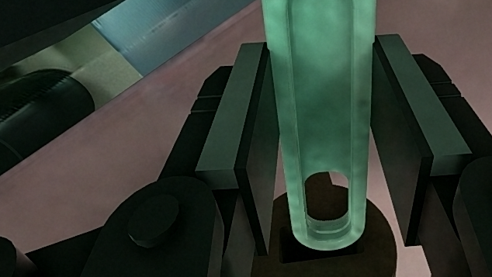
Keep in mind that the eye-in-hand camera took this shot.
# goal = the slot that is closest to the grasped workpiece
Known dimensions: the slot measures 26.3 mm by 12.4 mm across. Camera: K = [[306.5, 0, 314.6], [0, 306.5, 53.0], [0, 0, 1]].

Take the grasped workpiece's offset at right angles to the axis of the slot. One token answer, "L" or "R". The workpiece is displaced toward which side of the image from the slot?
R
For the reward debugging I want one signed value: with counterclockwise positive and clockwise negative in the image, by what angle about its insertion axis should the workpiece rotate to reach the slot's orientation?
4.4°
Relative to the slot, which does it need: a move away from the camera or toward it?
away
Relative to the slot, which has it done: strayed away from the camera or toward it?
toward
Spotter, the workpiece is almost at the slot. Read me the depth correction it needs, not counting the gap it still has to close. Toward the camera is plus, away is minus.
-2.2 mm
